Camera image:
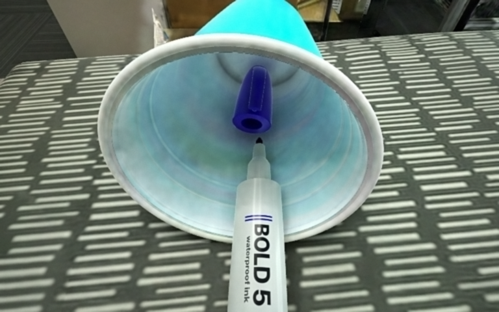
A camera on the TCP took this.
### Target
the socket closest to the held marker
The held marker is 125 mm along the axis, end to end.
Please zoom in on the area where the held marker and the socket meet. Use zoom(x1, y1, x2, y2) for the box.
zoom(210, 100, 310, 200)
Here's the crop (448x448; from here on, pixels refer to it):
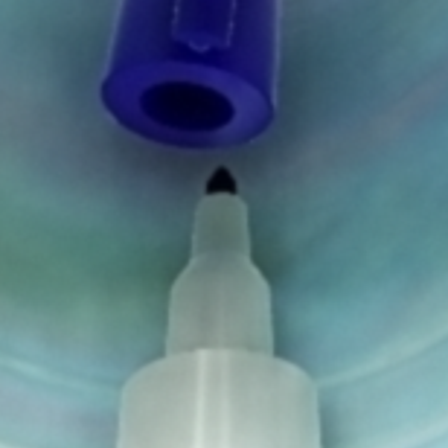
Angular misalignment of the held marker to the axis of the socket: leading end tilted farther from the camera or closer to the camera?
Farther
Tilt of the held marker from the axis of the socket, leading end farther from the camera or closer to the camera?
Farther
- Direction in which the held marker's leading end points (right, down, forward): [0.03, -0.67, 0.74]
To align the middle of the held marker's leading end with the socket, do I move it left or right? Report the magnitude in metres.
0.0053 m left
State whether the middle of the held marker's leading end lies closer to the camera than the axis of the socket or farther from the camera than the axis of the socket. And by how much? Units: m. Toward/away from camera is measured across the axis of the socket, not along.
0.0028 m farther
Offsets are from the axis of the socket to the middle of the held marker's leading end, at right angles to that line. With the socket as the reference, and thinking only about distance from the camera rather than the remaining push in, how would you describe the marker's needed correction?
Closer to the camera
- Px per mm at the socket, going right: 7.7
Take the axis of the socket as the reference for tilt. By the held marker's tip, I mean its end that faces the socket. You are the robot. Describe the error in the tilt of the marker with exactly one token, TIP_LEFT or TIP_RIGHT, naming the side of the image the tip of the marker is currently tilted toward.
TIP_LEFT
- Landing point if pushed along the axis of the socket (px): (226, 125)
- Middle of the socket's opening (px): (187, 106)
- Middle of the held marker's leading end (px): (221, 167)
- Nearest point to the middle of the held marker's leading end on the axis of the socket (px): (181, 148)
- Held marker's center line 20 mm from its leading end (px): (220, 275)
